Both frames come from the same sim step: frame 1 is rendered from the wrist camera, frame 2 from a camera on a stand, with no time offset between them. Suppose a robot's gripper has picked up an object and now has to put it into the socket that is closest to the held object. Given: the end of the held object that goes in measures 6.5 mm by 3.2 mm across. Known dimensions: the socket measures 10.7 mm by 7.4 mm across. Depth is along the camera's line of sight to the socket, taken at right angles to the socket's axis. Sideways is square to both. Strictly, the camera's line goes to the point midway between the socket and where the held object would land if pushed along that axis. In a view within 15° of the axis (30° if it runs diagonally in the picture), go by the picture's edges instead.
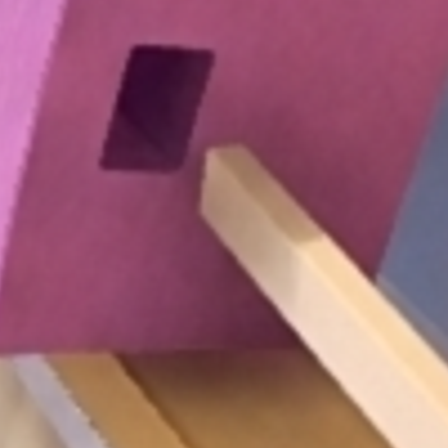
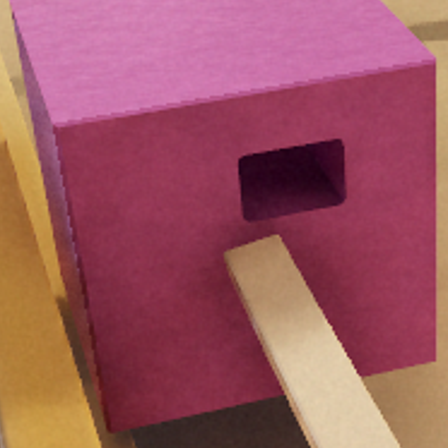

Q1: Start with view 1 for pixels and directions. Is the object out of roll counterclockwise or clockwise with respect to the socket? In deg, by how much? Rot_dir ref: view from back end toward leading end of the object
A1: Counterclockwise, 9 deg
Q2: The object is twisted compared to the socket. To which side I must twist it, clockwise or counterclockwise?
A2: Clockwise
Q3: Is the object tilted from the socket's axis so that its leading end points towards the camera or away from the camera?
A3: Away
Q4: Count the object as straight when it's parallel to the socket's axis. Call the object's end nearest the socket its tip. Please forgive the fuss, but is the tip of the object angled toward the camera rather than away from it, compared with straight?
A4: No
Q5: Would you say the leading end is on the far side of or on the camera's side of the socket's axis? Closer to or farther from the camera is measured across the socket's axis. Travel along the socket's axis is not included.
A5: Far side
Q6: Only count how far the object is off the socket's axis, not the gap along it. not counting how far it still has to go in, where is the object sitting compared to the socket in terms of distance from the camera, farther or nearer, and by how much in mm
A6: farther, 8.2 mm
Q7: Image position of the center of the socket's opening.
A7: (156, 109)
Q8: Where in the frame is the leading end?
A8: (221, 179)
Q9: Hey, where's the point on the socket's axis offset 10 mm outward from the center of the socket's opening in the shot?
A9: (205, 158)
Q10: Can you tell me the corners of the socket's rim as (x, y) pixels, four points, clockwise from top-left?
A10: (131, 43), (217, 49), (180, 173), (96, 171)
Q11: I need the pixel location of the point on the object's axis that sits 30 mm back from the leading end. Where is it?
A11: (381, 346)
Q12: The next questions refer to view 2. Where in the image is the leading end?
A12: (254, 256)
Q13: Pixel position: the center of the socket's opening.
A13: (293, 180)
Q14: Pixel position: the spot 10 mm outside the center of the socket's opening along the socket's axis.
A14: (323, 228)
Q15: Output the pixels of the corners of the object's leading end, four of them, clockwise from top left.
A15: (221, 252), (278, 232), (285, 259), (229, 279)
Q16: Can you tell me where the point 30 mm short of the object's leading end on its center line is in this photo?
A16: (353, 417)
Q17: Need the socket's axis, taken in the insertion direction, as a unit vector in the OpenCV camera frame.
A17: [-0.30, -0.54, 0.78]
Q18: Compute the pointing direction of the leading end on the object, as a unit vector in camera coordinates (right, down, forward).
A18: [-0.32, -0.50, 0.80]
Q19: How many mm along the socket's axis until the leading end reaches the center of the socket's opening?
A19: 1.9 mm
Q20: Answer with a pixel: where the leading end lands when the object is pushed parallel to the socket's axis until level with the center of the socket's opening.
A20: (249, 246)
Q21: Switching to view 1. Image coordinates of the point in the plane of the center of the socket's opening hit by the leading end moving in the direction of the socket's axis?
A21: (212, 170)
